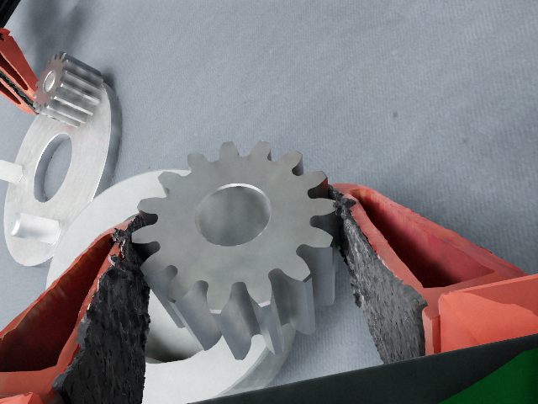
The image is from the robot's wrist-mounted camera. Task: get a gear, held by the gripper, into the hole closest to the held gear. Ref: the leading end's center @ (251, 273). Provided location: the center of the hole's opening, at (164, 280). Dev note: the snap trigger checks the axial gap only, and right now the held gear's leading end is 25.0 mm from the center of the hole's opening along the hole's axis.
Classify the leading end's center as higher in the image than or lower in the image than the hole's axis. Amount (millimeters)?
lower, 2 mm

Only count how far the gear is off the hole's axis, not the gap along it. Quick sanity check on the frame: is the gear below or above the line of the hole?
Below

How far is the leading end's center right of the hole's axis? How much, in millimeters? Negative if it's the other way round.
28

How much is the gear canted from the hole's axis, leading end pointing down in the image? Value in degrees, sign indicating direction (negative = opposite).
19

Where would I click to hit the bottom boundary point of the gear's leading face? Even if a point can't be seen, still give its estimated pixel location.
(244, 360)

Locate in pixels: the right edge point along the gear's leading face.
(337, 269)

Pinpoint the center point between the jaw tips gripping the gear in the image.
(242, 227)

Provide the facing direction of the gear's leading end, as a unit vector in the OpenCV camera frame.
[0.11, 0.61, 0.78]

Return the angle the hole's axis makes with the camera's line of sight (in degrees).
17°

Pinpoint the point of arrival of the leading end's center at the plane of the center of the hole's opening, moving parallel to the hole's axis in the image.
(257, 287)
